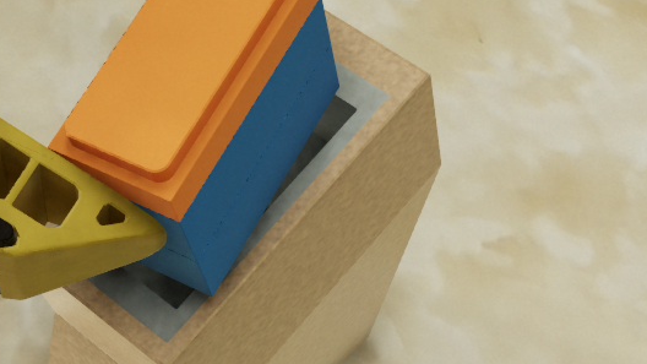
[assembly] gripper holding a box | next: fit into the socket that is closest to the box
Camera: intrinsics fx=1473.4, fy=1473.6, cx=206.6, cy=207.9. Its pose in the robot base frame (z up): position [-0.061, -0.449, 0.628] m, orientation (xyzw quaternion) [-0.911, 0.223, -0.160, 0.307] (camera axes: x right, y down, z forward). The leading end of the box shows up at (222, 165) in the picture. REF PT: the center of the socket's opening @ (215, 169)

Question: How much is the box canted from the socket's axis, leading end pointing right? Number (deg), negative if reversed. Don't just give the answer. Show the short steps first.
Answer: Leading end at (222, 165)
50 mm back along its center line: (181, 52)
If it were straight, that would be at (179, 54)
The difference has a component of 3.0 px right
At about 4.62 px/mm, that's 3.0 / 4.62 = 0.6 mm
Its rear end leans asin(0.6 / 50) = 1° that way, so its leading end points left
Final answer: -1

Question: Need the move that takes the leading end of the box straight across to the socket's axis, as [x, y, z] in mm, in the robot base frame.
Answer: [-1.4, 2.8, -0.6]

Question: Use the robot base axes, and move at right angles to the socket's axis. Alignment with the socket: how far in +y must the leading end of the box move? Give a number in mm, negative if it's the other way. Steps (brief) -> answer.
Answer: Move right ≈ -2.0 mm, along [0.90, -0.22, 0.39]
Move away from the camera ≈ 2.4 mm, along [0.20, 0.98, 0.09]
y: -2.0 × -0.22 + 2.4 × 0.98 = 2.8 mm
Final answer: 2.8

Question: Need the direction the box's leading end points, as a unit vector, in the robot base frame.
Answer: [0.39, 0.00, -0.92]

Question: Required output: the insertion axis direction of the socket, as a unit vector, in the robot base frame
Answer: [0.40, 0.00, -0.92]

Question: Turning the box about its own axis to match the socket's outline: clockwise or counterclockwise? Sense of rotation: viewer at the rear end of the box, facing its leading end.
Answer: clockwise

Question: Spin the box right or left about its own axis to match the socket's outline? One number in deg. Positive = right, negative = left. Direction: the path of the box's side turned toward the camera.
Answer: -12

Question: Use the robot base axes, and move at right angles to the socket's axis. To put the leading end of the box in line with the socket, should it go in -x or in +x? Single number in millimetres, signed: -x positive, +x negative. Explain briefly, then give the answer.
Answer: Move right ≈ -2.0 mm, along [0.90, -0.22, 0.39]
Move away from the camera ≈ 2.4 mm, along [0.20, 0.98, 0.09]
x: -2.0 × 0.9 + 2.4 × 0.2 = -1.3 mm
Final answer: 1.3

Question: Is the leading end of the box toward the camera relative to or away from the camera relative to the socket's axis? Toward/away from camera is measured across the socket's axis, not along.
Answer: toward

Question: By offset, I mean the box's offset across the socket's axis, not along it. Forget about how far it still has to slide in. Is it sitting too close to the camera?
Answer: Yes
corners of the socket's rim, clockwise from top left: (250, 40), (357, 109), (176, 309), (72, 229)
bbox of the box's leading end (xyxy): [101, 44, 340, 297]
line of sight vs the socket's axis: 31°
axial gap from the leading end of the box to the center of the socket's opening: 4.4 mm
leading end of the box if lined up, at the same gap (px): (211, 160)
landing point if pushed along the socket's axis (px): (225, 173)
